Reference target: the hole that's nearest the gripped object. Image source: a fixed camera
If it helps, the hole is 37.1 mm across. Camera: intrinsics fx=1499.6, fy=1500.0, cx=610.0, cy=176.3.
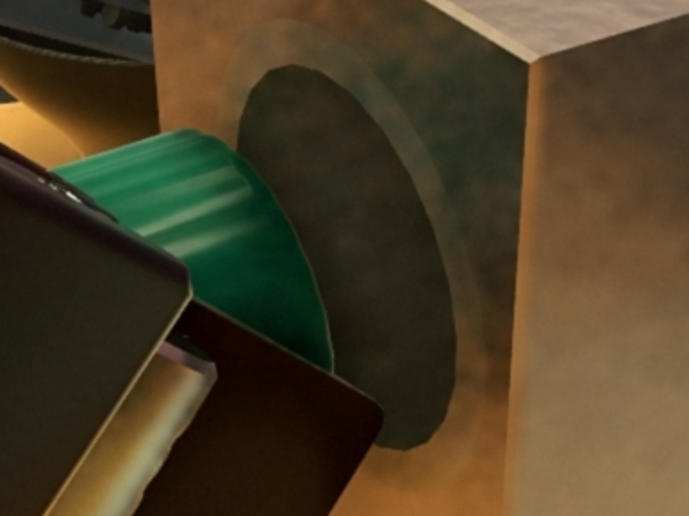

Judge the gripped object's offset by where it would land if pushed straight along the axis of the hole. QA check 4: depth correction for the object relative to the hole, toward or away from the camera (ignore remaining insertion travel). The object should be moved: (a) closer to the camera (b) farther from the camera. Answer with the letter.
a
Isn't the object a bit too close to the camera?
No
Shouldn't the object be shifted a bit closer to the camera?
Yes
